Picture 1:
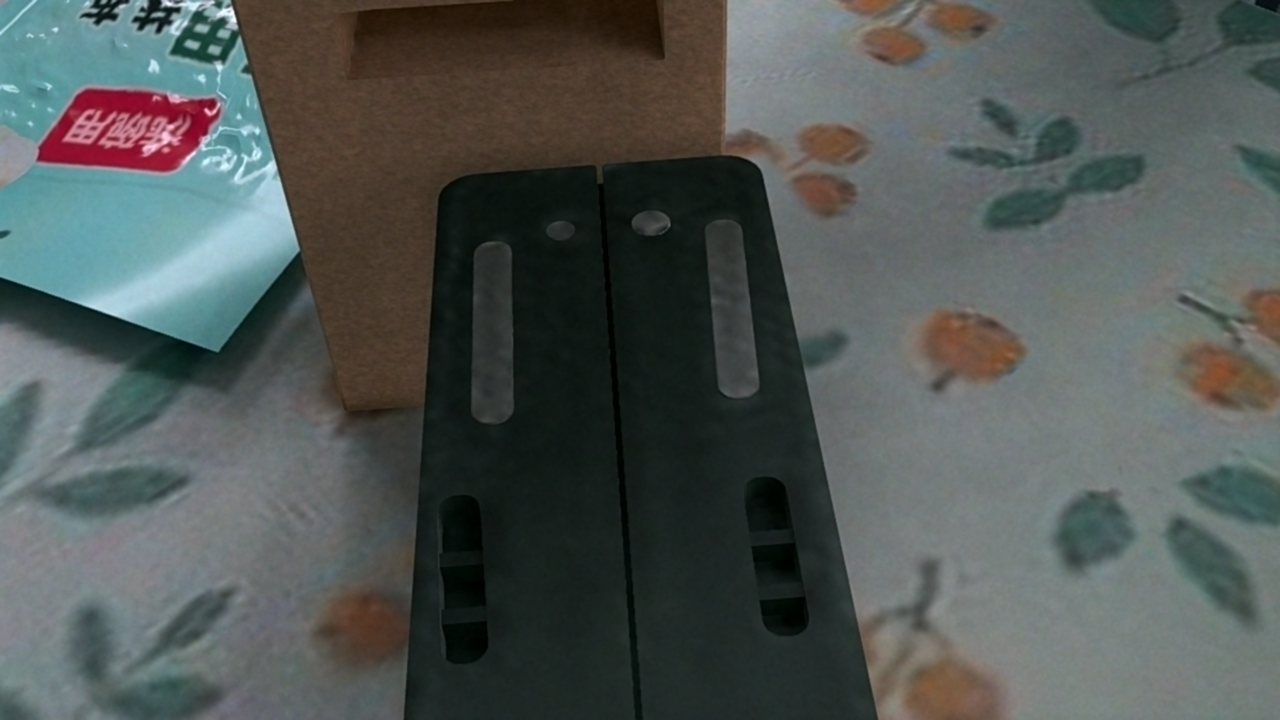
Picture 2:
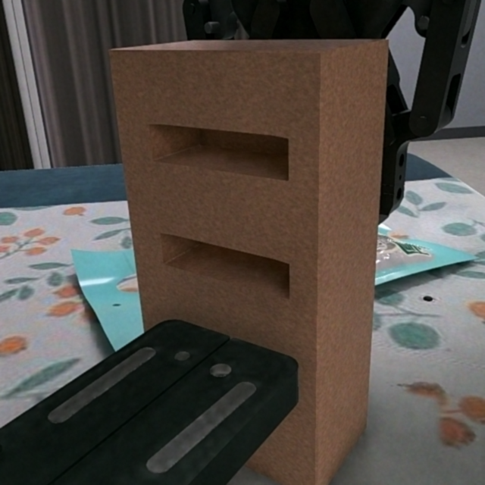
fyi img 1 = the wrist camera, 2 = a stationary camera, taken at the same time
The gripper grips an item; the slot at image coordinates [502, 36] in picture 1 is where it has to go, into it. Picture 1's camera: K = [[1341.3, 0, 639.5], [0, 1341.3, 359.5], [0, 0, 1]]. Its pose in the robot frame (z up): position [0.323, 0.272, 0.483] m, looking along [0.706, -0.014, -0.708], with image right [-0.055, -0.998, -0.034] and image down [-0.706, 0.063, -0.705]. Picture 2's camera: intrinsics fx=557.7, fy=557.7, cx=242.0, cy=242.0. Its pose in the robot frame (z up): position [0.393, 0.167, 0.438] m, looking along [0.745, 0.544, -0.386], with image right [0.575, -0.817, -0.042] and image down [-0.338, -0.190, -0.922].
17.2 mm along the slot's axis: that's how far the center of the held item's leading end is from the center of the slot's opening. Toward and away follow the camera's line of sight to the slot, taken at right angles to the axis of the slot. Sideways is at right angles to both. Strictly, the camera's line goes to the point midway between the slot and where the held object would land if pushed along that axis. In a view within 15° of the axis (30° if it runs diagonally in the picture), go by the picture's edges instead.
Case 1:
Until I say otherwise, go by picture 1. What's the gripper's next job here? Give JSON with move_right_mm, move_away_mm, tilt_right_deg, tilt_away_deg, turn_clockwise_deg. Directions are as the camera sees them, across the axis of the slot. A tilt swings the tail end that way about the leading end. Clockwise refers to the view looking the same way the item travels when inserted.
{"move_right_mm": -17.9, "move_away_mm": -24.4, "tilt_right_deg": 0, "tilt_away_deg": 0, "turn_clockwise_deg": 1}
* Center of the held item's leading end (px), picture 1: (601,192)
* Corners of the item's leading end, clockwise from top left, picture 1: (454,175), (743,153), (742,209), (463,230)
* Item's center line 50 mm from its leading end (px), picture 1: (614,377)
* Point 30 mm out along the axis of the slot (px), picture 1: (501,129)
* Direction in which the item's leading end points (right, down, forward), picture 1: [-0.07, -0.71, 0.70]
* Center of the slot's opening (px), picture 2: (220,263)
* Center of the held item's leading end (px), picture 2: (233,352)
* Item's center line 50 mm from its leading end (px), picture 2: (137,434)
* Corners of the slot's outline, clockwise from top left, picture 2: (160,231), (289,262), (289,299), (163,264)
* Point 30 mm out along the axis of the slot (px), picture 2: (169,295)
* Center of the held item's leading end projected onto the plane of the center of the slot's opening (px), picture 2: (258,331)
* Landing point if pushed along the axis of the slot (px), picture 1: (597,140)
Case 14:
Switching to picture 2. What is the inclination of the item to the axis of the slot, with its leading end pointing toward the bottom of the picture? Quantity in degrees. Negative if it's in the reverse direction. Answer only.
0
